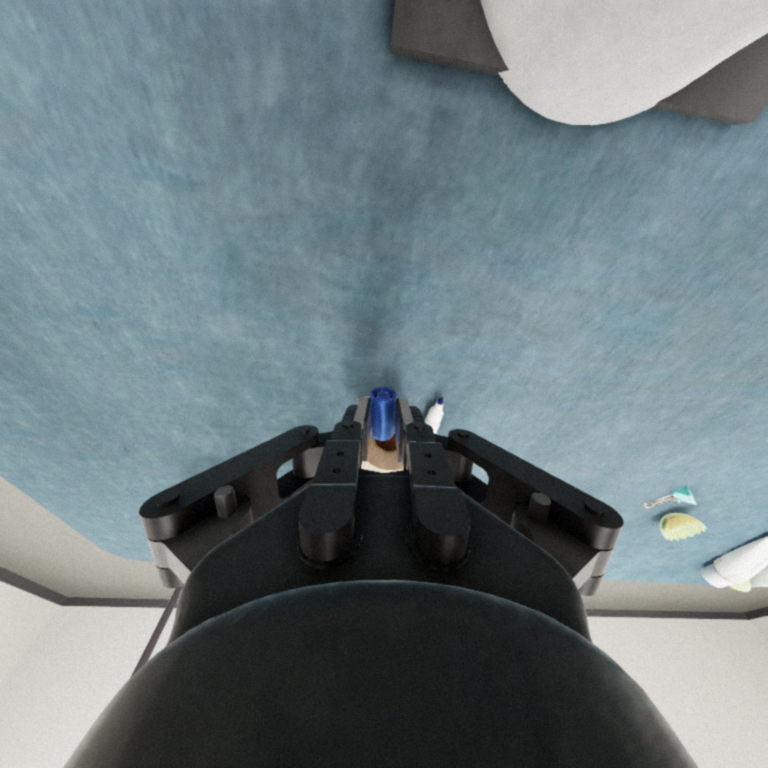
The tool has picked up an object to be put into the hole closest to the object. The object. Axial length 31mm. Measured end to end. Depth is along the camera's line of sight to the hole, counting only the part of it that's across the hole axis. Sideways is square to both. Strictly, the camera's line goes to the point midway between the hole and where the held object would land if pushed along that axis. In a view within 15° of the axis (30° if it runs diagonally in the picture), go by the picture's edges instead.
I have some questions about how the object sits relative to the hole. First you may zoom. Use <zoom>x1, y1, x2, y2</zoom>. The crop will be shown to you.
<zoom>340, 370, 450, 480</zoom>
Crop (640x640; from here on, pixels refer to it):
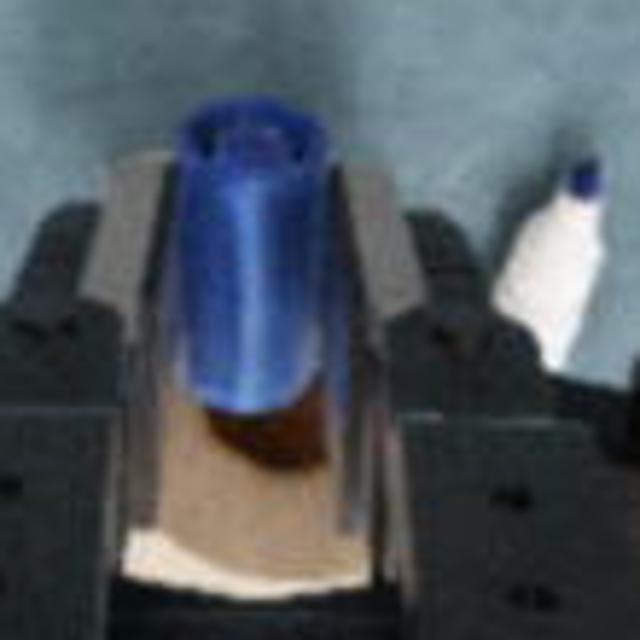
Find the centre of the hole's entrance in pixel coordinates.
(285, 386)
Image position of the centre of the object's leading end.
(246, 367)
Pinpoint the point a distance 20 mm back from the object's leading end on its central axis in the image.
(249, 223)
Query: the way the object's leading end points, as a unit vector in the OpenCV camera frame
[-0.02, 0.87, 0.50]
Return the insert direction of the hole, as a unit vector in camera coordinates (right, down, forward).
[-0.15, 0.56, 0.81]
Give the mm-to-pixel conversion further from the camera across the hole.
7.9
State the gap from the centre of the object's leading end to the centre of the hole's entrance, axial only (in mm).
5
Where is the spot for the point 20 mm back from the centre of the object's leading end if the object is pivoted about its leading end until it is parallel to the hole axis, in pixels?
(275, 289)
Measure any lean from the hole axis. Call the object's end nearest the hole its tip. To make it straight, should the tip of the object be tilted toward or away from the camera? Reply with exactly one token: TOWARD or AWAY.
AWAY
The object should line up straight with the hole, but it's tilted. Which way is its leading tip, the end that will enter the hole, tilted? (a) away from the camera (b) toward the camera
b
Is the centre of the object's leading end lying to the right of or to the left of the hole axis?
Left
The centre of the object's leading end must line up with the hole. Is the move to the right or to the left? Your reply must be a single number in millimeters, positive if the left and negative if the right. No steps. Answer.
-5
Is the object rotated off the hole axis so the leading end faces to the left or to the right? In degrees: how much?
15° right
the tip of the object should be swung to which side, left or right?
left
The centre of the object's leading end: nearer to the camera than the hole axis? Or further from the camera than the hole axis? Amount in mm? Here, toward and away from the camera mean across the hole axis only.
2 mm nearer
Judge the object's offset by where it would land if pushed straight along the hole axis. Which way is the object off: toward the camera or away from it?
Toward the camera, 2 mm.
